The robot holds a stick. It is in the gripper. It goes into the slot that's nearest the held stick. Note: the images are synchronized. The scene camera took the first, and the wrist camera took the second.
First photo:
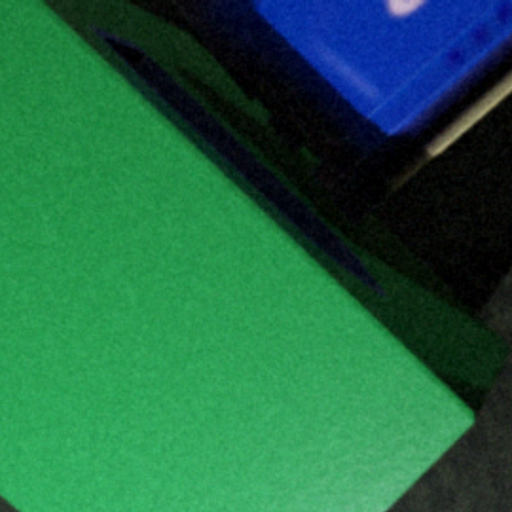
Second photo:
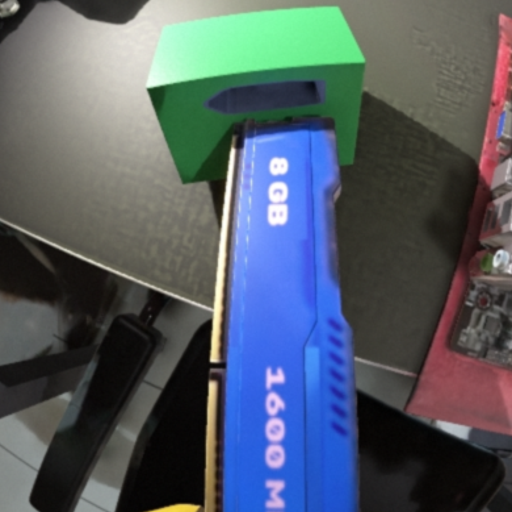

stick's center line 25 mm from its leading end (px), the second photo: [282, 179]
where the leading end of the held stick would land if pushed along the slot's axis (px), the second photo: [282, 114]
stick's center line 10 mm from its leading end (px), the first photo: [326, 60]
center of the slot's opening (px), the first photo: [252, 168]
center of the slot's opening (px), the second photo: [264, 97]
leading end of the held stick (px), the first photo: [264, 117]
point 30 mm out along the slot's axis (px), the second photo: [271, 163]
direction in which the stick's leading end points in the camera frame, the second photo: [-0.01, -0.87, 0.49]

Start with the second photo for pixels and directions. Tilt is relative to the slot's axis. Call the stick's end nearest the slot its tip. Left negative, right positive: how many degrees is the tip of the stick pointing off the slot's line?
7°

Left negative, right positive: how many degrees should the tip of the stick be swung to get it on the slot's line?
-7°

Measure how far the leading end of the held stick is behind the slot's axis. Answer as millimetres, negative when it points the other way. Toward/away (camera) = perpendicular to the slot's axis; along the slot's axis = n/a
+8.7

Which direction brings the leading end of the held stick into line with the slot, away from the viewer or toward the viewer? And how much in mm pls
toward, 8.7 mm

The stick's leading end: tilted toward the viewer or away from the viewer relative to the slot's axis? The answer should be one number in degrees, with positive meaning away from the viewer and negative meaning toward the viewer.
-1
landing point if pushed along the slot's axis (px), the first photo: [244, 140]
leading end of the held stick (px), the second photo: [283, 121]
